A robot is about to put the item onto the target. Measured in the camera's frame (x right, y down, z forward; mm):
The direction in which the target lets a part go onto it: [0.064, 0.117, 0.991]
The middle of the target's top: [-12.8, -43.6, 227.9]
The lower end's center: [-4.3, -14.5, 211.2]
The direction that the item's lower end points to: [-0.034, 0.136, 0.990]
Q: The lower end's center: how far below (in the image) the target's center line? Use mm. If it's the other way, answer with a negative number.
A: 30.8
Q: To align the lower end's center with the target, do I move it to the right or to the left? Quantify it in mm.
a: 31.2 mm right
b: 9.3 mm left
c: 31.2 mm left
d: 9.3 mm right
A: b
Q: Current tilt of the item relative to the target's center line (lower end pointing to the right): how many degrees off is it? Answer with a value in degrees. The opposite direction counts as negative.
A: -6
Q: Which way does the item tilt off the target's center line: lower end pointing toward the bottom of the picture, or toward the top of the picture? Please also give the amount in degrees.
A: Down, 1 degree
